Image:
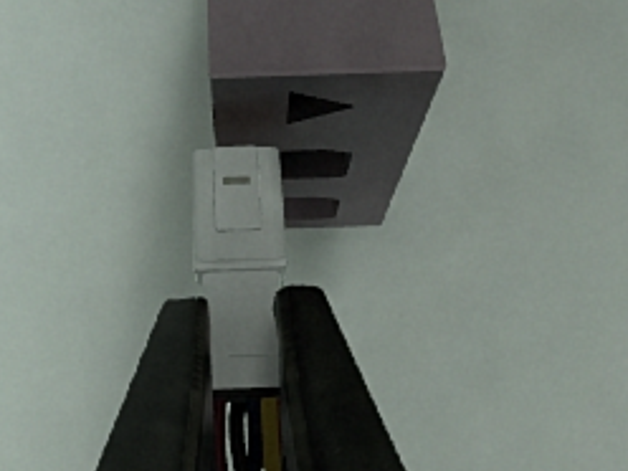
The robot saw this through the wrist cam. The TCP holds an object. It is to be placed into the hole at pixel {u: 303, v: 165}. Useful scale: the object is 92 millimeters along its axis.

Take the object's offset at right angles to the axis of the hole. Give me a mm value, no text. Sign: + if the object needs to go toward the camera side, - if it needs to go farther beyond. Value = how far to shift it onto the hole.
-17.2
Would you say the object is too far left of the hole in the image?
Yes
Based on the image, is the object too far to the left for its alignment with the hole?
Yes
